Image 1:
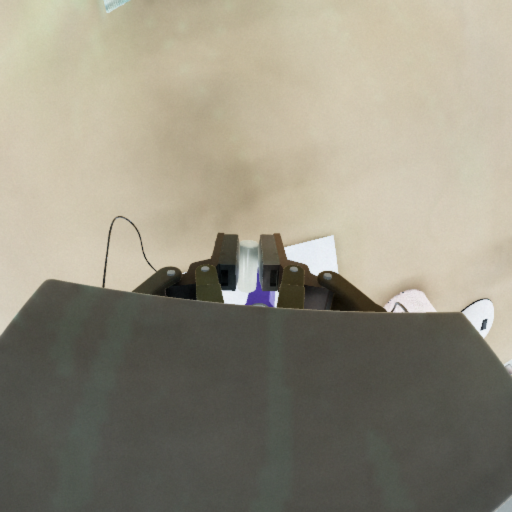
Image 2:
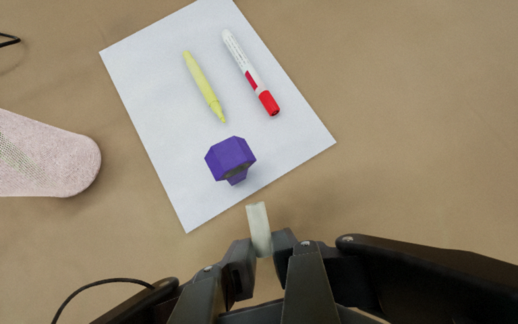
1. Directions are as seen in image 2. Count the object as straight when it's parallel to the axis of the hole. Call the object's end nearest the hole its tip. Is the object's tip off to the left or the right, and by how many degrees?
The right, 17°
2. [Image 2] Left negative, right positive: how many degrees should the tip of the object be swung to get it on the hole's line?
-17°
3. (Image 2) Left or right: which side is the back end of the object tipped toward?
Left
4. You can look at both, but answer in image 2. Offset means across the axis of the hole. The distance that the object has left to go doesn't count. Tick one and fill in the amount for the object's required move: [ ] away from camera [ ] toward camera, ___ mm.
Away from camera, 2.1 mm
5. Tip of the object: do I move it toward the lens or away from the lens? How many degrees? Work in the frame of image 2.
Away from the lens, 6°
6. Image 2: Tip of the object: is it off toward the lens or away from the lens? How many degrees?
Toward the lens, 6°
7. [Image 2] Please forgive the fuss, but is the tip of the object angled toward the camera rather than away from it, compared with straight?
Yes
